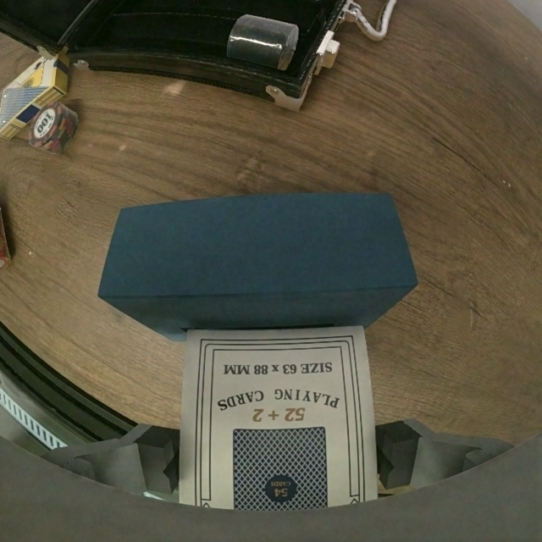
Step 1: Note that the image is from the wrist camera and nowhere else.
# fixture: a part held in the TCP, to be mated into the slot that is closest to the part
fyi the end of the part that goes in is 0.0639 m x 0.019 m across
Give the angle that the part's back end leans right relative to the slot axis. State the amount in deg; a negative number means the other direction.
-1
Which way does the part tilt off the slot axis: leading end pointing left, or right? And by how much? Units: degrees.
1° right
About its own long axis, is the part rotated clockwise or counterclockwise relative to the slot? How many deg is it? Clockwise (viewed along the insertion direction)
1° clockwise
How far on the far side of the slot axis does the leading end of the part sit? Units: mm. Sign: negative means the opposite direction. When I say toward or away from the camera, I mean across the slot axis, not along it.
-12.3
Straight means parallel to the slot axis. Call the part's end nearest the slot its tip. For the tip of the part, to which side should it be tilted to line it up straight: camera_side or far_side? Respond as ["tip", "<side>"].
["tip", "camera_side"]
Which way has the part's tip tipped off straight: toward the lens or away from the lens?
Away from the lens, by 6°.
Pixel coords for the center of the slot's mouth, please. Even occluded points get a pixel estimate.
[262, 333]
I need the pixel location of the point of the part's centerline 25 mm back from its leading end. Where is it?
[277, 402]
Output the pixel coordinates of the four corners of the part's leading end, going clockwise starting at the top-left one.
[186, 327], [363, 324], [350, 340], [199, 343]
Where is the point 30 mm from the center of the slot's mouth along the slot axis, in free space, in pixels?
[264, 403]
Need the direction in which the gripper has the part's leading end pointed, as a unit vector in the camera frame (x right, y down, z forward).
[-0.01, -0.85, 0.53]
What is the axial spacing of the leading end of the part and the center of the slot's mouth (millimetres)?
4.3
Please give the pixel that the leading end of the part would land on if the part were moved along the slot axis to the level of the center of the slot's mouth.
[275, 325]
